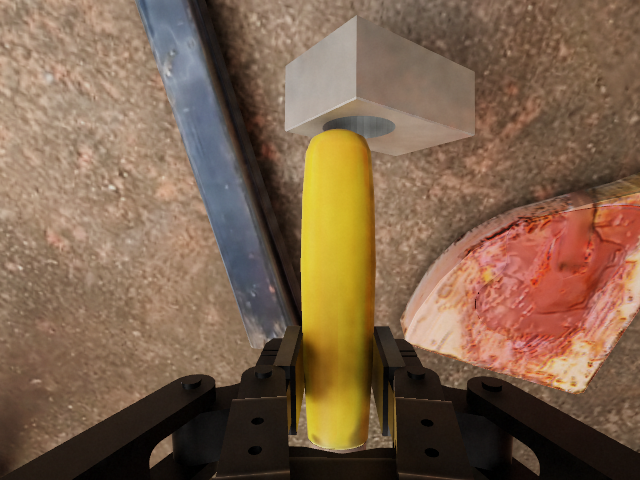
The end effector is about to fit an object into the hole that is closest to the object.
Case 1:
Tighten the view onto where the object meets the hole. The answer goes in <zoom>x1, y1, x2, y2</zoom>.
<zoom>160, 30, 520, 390</zoom>
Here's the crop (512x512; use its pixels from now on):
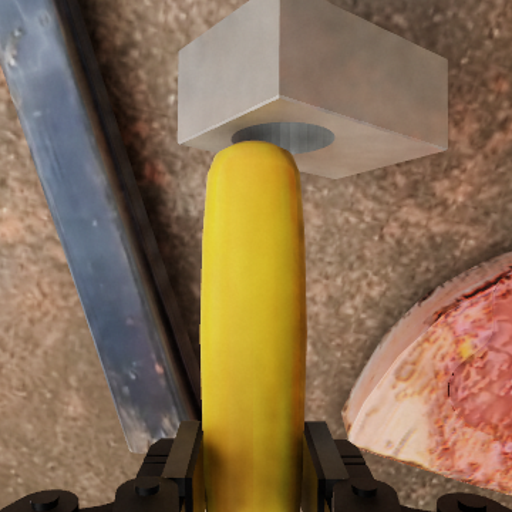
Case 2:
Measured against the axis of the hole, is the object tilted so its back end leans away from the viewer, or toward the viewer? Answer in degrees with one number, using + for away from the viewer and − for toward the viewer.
-4
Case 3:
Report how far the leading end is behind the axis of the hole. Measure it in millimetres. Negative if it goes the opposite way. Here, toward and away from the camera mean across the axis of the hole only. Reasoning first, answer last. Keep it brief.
Leading end at (253,149), hole at (282,139)
Gap along the axis ≈ 3.5 mm
Pushed straight in, it lands at (253,136)
Its miss has a component of 4.0 px toward the viewer
Scale that way ≈ 1.17 px/mm
Offset = 4.0 / 1.17 = 3.4 mm
=> -3.4
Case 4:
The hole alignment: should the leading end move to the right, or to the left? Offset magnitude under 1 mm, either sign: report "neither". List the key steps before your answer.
Leading end at (253,149), hole at (282,139)
Gap along the axis ≈ 3.5 mm
Pushed straight in, it lands at (253,136)
Its miss has a component of 28.7 px to the left
Scale that way ≈ 3.66 px/mm
Offset = 28.7 / 3.66 = 7.8 mm
=> right
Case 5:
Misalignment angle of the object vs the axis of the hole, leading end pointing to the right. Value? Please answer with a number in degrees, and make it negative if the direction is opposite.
0
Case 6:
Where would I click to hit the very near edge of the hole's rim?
(284,121)
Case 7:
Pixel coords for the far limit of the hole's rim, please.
(281,154)
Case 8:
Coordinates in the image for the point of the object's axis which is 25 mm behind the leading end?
(253,239)
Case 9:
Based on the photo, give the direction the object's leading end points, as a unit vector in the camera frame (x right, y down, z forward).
[0.01, -0.99, 0.11]
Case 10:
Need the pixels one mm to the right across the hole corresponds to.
3.6
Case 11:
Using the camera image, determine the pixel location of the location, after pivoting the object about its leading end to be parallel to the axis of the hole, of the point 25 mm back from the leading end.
(253,240)
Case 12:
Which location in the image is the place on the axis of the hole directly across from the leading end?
(282,152)
